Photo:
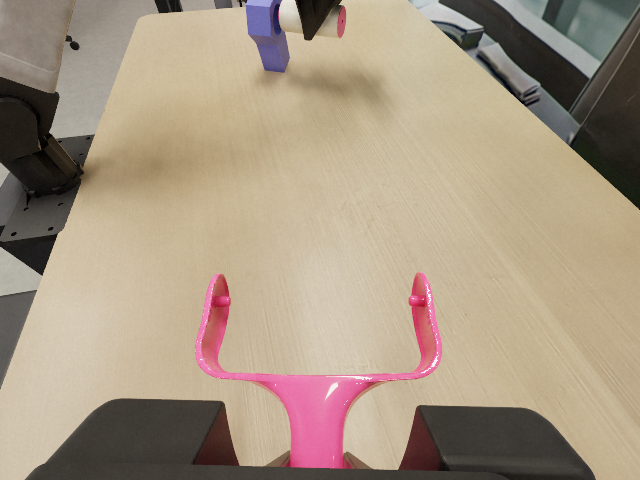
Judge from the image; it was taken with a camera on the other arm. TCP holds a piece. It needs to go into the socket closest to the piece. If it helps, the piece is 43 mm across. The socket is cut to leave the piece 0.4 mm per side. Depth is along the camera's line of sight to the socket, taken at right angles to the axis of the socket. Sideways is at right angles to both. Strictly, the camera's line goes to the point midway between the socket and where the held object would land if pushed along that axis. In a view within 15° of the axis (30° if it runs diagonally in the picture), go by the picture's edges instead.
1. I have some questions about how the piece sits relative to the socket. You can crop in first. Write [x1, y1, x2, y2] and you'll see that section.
[240, 0, 350, 110]
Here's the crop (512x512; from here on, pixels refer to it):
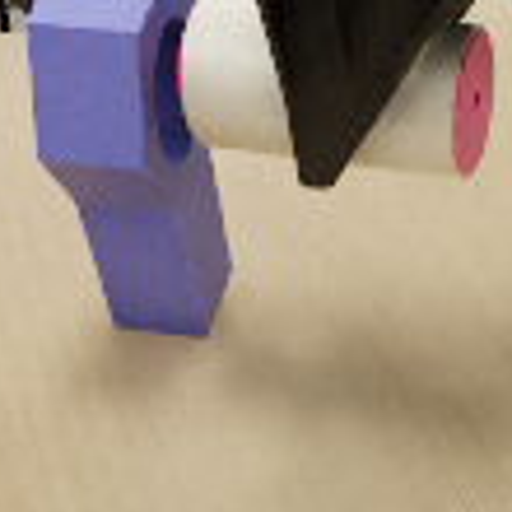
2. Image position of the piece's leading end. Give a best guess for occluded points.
[204, 73]
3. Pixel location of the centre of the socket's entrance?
[176, 93]
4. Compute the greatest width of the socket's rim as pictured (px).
150 px
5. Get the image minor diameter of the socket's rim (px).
43 px
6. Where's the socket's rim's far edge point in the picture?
[197, 95]
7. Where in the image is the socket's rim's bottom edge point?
[176, 166]
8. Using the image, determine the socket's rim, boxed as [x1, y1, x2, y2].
[154, 16, 197, 166]
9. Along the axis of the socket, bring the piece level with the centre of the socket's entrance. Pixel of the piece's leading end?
[175, 70]
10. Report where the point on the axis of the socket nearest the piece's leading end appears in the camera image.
[205, 96]
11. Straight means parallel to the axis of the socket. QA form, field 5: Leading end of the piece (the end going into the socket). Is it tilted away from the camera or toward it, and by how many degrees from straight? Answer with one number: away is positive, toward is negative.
6.1°
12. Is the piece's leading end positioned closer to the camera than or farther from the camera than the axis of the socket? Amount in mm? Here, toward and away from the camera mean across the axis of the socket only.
Unclear from this view: probably between 12.0 mm closer and 8.0 mm farther. A closer look or another angle would help.
